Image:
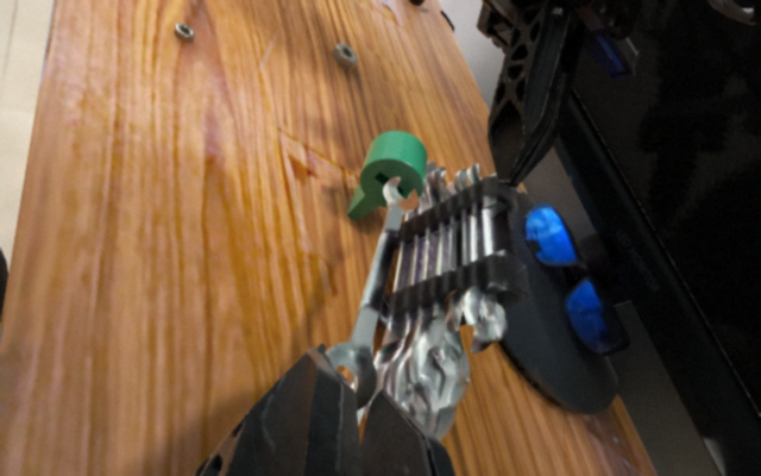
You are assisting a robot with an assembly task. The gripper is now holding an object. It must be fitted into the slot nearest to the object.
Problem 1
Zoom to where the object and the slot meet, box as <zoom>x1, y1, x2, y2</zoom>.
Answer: <zoom>250, 60, 460, 270</zoom>
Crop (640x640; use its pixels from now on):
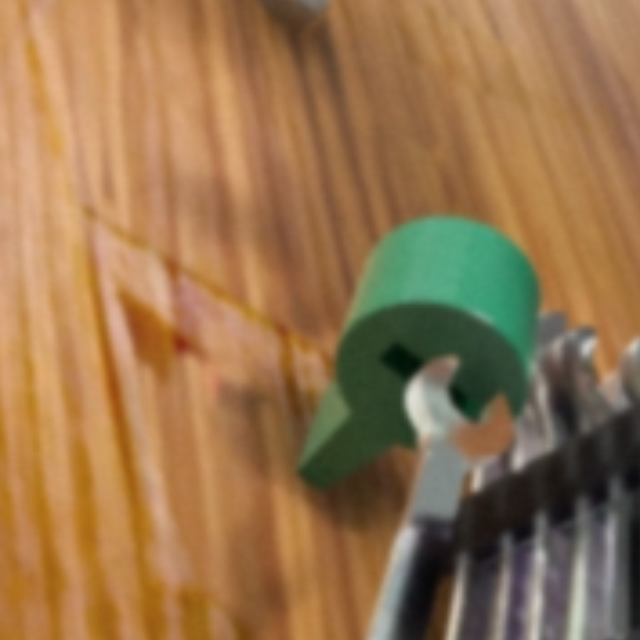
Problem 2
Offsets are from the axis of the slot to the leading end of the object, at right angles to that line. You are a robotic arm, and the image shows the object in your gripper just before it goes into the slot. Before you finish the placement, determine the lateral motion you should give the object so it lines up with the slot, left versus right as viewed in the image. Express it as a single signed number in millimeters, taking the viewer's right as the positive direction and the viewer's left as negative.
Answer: -6.2 mm
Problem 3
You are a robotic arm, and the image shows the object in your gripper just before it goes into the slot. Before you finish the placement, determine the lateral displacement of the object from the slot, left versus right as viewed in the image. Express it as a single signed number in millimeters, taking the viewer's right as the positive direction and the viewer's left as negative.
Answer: +6.2 mm
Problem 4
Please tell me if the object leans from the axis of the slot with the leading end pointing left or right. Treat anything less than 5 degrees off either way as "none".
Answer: none
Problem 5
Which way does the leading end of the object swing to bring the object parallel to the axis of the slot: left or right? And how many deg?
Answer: Left, 3 degrees
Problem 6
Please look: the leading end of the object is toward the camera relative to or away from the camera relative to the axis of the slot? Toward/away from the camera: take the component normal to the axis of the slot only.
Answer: Toward
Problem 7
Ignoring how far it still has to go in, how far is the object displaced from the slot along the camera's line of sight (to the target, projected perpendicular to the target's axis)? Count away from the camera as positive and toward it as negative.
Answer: -9.2 mm
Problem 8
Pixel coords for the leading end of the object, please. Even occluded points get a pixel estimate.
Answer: [471, 380]
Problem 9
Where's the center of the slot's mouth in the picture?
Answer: [430, 382]
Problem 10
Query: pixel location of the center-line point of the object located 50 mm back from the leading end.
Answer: [395, 637]
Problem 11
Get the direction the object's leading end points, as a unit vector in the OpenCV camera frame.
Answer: [0.23, -0.72, 0.65]
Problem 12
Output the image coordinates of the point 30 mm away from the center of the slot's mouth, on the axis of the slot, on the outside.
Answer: [398, 515]
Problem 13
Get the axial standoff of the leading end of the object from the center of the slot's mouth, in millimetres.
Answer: 8.1 mm
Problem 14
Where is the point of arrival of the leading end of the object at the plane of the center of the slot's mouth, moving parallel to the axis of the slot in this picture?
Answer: [477, 347]
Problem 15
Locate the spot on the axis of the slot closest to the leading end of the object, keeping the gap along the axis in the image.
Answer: [422, 415]
